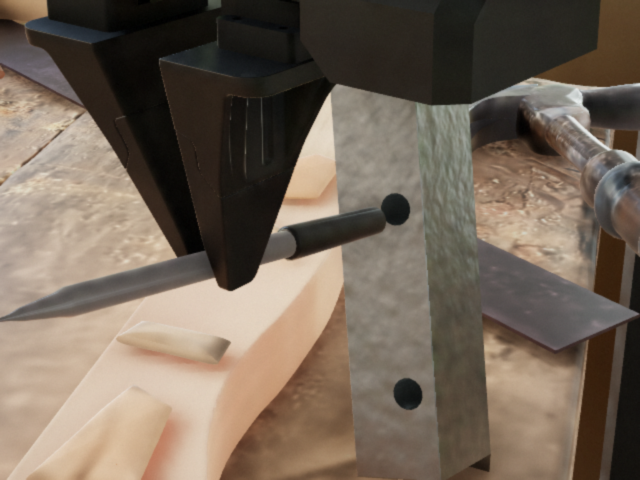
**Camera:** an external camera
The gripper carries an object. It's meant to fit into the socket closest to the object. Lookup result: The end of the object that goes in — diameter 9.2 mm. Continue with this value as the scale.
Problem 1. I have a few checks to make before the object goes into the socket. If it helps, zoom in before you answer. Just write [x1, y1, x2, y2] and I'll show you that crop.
[300, 140, 480, 320]
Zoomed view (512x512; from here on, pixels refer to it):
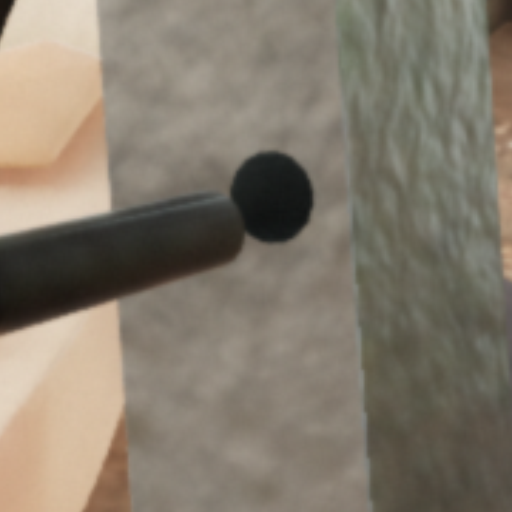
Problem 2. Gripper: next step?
Swing the object's rear end 2.9° up in the image and 9.8° toward the camera, pivoting on its leading end. Move the object 0.2 cm up in the image and 0.4 cm away from the camera. Then guide it straight in.
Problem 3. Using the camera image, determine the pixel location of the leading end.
x=221, y=226
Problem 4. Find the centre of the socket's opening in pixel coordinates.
x=271, y=197
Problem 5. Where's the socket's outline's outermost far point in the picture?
x=230, y=204
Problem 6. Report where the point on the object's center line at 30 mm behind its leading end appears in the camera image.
x=45, y=272
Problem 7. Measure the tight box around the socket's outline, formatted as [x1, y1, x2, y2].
[230, 151, 313, 243]
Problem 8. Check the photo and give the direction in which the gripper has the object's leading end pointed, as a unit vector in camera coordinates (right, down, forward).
[0.62, -0.17, 0.76]
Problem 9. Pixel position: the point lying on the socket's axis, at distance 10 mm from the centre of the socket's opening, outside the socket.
x=230, y=204
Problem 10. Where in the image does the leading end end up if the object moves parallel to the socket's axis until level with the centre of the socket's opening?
x=304, y=211
